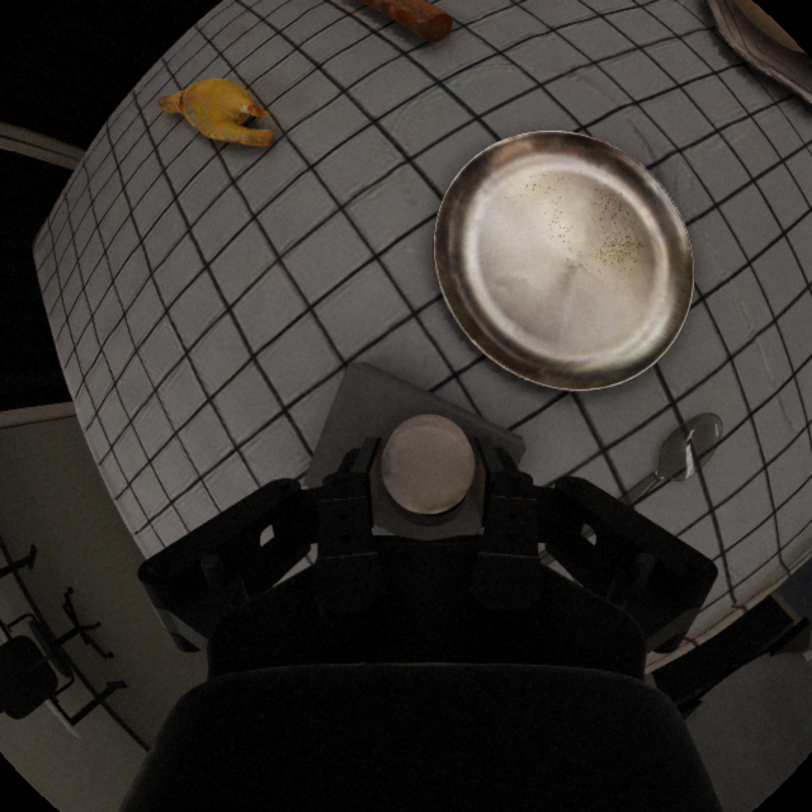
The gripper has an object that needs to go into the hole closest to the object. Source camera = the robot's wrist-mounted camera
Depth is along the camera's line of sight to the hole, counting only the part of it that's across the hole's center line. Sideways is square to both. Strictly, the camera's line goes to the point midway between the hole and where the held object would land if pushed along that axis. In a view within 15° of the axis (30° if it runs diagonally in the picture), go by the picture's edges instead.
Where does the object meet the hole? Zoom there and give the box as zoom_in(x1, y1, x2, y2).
zoom_in(330, 270, 580, 520)
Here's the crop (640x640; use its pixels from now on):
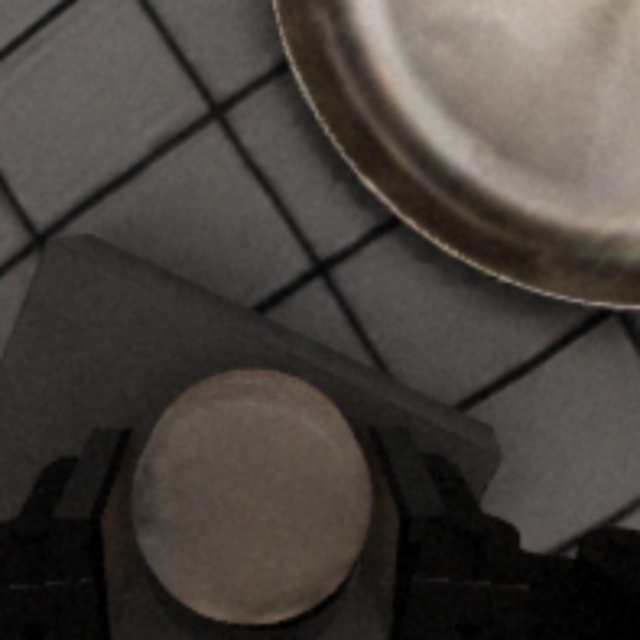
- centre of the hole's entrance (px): (248, 553)
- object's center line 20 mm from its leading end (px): (251, 514)
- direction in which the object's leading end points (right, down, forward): [0.06, -0.12, 0.99]
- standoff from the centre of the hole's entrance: 7.8 mm
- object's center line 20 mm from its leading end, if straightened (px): (230, 517)
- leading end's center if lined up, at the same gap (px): (240, 568)
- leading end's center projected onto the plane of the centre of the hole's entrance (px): (258, 468)
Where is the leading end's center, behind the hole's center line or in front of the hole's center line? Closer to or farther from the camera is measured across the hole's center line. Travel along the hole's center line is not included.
in front
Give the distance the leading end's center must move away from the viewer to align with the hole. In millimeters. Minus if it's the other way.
15.7
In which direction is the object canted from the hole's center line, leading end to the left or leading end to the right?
left
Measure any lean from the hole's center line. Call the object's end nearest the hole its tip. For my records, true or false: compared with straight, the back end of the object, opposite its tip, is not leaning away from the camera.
True
